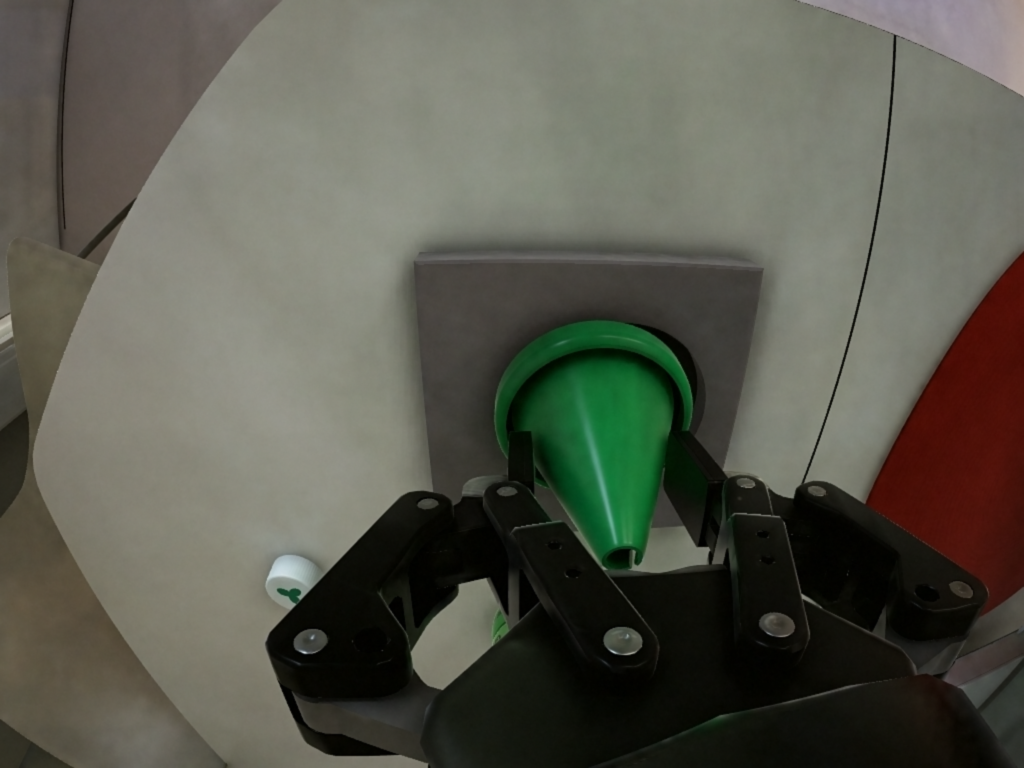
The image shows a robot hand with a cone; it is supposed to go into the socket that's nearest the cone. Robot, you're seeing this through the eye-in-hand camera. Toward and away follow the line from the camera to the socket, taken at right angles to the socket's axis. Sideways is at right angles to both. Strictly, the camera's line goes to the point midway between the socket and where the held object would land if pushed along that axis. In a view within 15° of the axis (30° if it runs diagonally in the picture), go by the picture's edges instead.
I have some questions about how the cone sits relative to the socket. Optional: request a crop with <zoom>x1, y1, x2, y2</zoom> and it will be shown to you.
<zoom>380, 210, 780, 610</zoom>
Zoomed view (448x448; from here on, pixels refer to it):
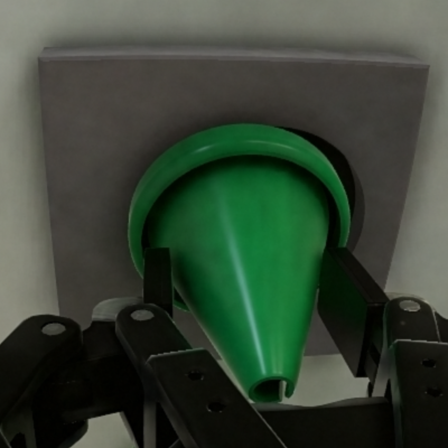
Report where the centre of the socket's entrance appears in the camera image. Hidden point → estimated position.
(265, 225)
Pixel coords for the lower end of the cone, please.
(238, 221)
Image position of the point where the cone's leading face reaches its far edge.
(263, 295)
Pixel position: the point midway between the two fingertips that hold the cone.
(245, 274)
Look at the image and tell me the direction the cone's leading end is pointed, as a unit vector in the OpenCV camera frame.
[0.00, -0.55, 0.84]
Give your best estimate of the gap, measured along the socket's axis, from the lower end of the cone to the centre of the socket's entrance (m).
0.007 m
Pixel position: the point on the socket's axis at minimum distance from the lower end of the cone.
(268, 235)
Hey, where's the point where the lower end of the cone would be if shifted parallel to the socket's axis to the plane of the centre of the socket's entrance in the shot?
(235, 211)
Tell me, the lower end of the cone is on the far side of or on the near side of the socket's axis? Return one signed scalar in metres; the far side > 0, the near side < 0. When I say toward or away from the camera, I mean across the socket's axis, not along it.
-0.009
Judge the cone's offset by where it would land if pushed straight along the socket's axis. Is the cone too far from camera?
No
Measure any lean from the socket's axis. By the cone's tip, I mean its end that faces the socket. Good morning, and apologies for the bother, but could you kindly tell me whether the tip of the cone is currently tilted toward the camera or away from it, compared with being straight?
Toward
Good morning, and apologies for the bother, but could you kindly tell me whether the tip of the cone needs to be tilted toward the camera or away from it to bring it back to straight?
Away
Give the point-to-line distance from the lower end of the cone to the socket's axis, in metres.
0.012 m
